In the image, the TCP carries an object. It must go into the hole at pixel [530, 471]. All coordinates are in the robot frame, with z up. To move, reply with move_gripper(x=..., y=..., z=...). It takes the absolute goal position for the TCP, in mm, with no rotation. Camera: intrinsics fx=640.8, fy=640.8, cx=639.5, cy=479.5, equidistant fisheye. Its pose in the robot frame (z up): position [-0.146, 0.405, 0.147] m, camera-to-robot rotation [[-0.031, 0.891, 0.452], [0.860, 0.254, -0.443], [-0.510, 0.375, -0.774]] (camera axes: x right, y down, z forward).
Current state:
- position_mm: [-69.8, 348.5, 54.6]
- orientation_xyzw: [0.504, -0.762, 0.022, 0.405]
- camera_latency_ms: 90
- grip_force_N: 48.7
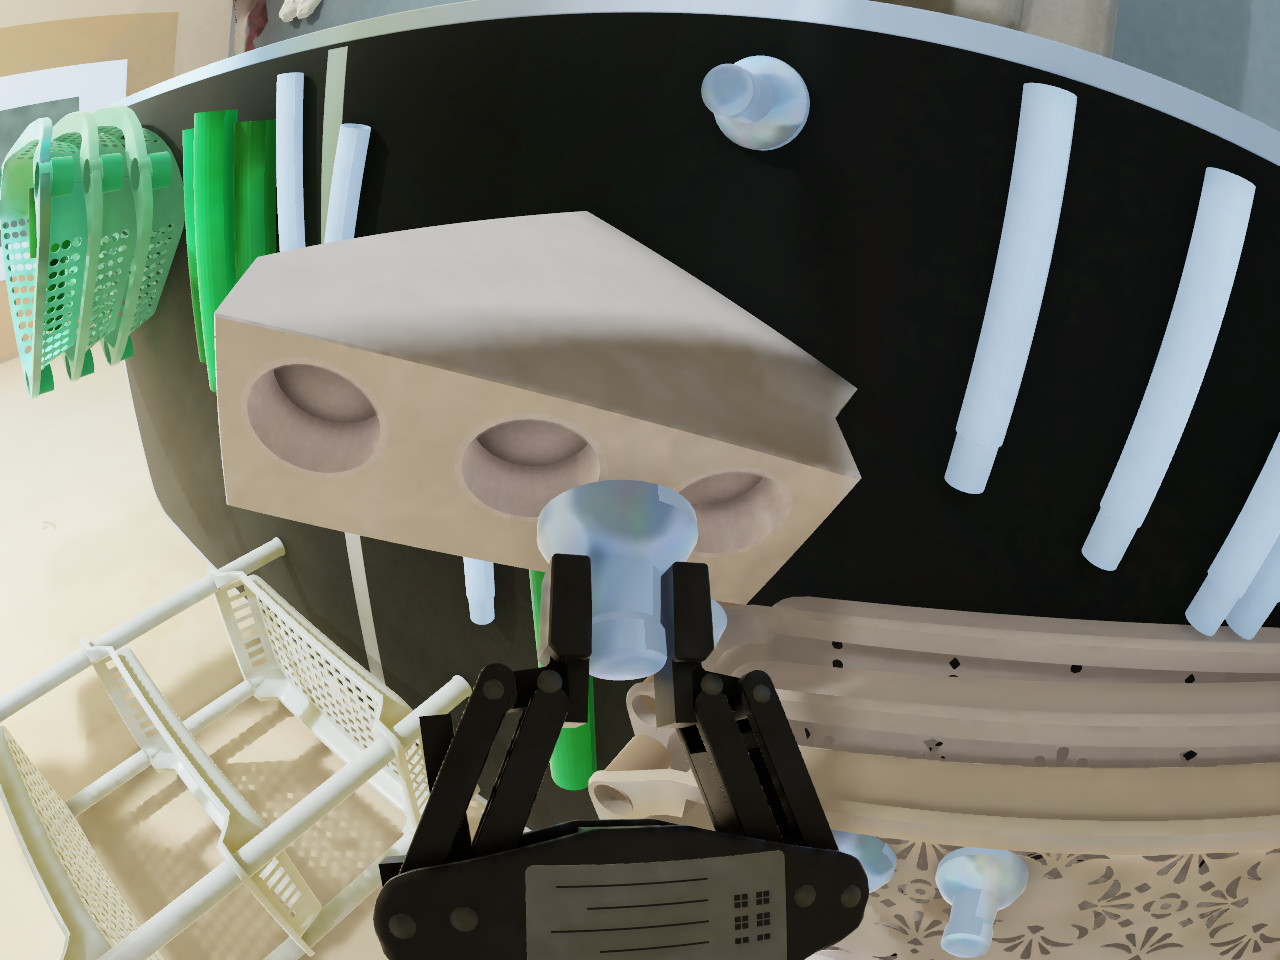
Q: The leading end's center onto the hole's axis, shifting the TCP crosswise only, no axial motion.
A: move_gripper(x=-61.6, y=330.4, z=64.4)
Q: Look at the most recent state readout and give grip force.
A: 48.7 N
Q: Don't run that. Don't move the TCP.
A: move_gripper(x=-69.8, y=348.5, z=54.6)
